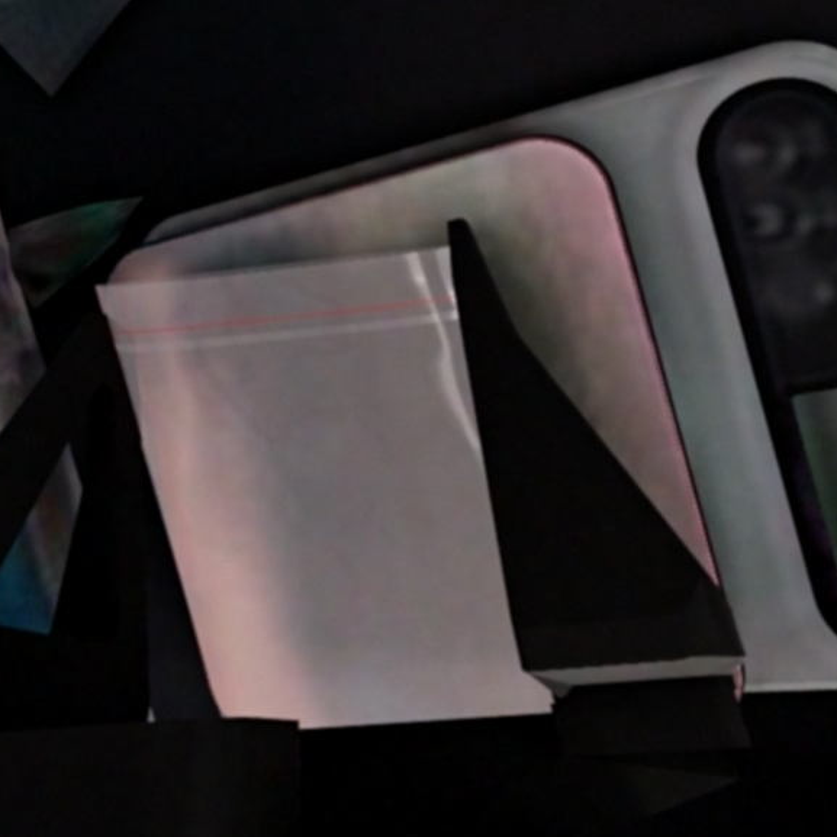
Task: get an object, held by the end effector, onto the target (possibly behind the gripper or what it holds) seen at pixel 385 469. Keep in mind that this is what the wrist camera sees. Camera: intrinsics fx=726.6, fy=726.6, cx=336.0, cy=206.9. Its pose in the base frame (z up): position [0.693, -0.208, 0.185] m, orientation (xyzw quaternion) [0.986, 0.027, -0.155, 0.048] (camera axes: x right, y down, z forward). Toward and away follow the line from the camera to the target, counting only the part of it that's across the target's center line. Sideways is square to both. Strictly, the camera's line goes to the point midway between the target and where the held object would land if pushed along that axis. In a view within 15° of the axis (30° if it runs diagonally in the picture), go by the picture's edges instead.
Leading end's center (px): [335, 511]
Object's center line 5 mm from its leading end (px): [329, 524]
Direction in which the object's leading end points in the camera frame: [0.23, -0.11, 0.97]
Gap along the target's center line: 16 mm
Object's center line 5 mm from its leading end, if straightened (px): [328, 523]
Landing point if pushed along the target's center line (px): [357, 478]
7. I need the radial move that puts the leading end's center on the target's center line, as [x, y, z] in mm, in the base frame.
[6.6, 3.3, 0.0]
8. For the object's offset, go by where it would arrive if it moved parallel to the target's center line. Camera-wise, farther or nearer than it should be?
Farther
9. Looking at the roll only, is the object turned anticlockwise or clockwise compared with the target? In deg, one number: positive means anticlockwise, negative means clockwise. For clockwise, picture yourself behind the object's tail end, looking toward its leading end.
-1
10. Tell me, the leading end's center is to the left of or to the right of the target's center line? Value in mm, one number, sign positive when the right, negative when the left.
-4
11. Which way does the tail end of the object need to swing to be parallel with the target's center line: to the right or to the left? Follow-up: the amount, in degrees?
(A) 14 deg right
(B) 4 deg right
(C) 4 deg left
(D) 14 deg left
C
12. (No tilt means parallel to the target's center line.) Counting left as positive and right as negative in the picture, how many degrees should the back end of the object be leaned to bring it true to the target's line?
4°
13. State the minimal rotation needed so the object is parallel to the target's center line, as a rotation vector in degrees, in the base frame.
[-1, -4, 0]
